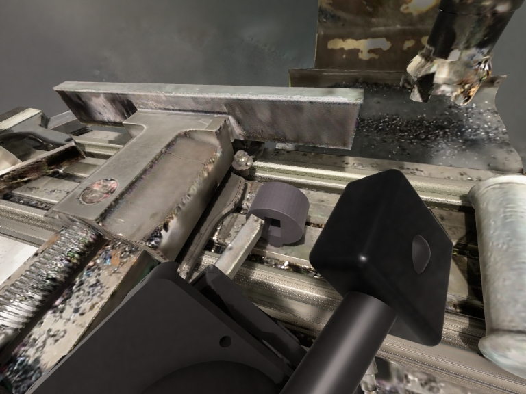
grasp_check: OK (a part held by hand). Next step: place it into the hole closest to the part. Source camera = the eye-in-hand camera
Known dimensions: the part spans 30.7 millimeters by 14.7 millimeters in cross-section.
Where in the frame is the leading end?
(256, 225)
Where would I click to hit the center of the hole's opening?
(273, 227)
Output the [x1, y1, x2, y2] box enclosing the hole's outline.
[264, 216, 281, 237]
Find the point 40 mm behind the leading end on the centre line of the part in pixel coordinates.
(233, 257)
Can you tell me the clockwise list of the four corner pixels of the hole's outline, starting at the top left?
(264, 216), (280, 220), (281, 237), (266, 233)
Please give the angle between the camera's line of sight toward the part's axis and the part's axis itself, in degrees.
61°
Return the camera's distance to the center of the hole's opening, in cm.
22.6 cm
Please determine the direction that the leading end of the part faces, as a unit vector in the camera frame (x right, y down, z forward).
[0.49, -0.64, 0.59]
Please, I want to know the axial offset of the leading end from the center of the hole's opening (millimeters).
6.7 mm
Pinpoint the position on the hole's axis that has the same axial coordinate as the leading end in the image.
(271, 232)
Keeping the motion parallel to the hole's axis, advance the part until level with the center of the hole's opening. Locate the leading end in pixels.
(258, 220)
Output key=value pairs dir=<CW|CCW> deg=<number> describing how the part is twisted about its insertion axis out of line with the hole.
dir=CW deg=14
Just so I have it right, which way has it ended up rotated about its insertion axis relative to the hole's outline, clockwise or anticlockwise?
Clockwise
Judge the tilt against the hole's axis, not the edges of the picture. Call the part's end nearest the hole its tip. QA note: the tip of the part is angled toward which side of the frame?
Right
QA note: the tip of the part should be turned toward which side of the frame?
Left
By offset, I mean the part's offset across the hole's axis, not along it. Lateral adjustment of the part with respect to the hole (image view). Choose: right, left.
Right
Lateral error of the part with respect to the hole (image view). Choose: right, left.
Left
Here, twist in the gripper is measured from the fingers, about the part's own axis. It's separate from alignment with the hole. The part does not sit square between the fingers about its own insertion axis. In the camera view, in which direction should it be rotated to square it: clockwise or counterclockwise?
Clockwise
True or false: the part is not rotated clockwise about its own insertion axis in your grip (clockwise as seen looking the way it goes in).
True
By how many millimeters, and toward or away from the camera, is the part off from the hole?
3.0 mm toward the camera.
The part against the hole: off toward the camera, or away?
toward the camera
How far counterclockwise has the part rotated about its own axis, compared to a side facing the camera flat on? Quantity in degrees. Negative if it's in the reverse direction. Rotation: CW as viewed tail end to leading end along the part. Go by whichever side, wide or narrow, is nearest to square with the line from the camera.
11
